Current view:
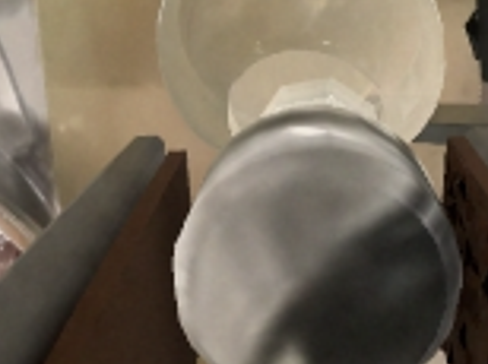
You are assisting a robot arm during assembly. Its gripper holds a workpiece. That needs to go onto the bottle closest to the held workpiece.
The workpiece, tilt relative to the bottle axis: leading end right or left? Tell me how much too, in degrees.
Left, 1 degree
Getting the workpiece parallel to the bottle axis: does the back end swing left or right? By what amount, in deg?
Left, 1 degree
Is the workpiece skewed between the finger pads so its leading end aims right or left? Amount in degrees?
0 degrees
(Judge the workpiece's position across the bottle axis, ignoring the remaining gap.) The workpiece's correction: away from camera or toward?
Away from the camera.
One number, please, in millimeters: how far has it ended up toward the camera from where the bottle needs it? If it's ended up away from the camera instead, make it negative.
+3.4 mm
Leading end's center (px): [316, 222]
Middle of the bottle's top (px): [316, 167]
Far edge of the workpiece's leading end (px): [312, 327]
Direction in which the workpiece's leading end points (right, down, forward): [-0.01, -0.40, 0.92]
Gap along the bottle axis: 32.7 mm
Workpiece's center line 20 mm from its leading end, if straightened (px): [314, 299]
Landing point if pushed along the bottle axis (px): [319, 147]
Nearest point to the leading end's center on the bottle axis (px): [313, 247]
